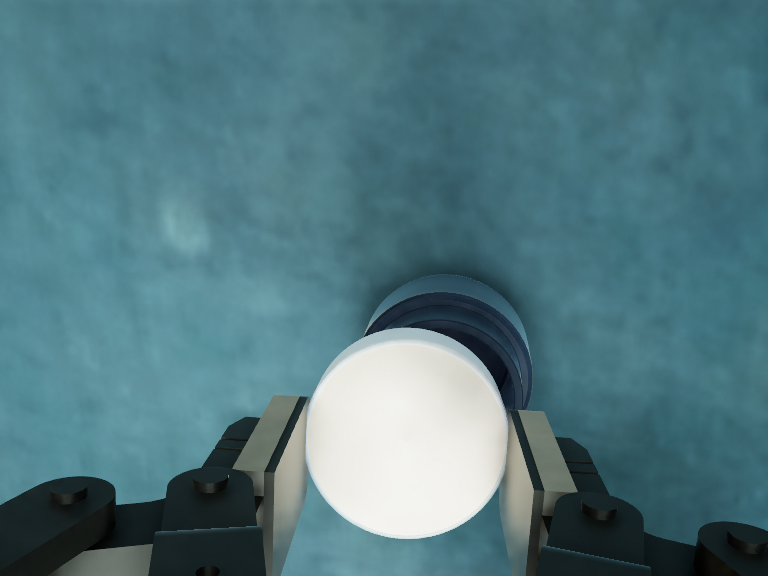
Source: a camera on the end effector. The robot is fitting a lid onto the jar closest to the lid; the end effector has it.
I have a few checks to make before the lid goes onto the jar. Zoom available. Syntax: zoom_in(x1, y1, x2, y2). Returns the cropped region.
zoom_in(250, 186, 640, 576)
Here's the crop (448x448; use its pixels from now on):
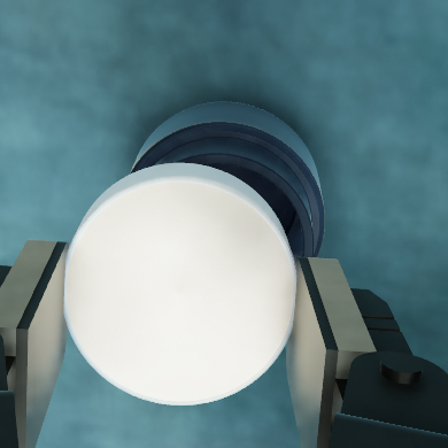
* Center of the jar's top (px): [218, 243]
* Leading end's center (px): [180, 271]
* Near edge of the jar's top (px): [233, 153]
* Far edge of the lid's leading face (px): [164, 375]
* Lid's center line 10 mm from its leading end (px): [179, 289]
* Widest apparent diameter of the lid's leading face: 222 px
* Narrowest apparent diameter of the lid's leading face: 213 px
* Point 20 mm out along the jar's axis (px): [212, 290]
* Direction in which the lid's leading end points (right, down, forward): [0.05, -0.14, 0.99]
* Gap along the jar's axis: 10.6 mm
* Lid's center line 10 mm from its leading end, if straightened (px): [175, 296]
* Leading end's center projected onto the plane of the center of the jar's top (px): [185, 248]
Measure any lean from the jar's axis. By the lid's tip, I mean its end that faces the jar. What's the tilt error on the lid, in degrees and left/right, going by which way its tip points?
3° left
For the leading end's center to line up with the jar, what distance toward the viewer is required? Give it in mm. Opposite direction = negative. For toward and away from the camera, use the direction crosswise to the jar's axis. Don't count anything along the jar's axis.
2.1
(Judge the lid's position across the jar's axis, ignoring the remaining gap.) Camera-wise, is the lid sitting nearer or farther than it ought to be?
farther
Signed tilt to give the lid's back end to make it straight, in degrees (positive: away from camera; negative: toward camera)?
+8°
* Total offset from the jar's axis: 6.4 mm
